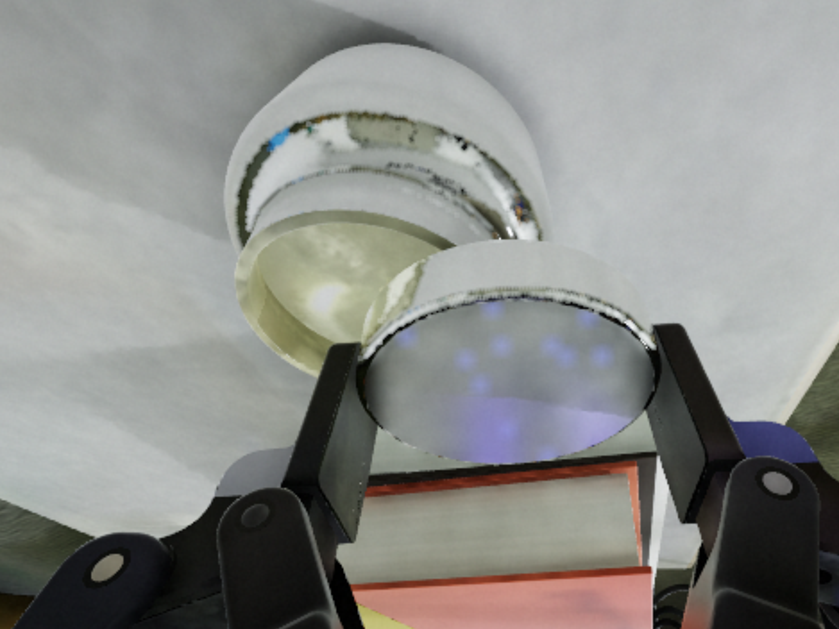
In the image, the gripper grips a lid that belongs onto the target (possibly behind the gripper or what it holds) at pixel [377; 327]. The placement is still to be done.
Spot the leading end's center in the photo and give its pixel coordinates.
[507, 351]

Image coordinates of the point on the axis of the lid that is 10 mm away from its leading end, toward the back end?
[509, 388]

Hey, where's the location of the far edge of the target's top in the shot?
[379, 398]

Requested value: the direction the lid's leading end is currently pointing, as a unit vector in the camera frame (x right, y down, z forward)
[-0.04, -0.82, 0.58]

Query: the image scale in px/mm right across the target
4.5

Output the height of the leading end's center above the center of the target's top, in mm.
4

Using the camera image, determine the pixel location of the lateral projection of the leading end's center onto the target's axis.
[374, 342]

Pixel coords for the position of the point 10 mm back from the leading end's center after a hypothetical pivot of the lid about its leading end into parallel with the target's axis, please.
[505, 388]

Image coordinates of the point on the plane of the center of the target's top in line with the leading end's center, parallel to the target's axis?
[508, 336]

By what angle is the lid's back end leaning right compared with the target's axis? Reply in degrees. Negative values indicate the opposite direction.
4

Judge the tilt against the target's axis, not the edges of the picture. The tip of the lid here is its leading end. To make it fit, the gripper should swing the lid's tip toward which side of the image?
Right
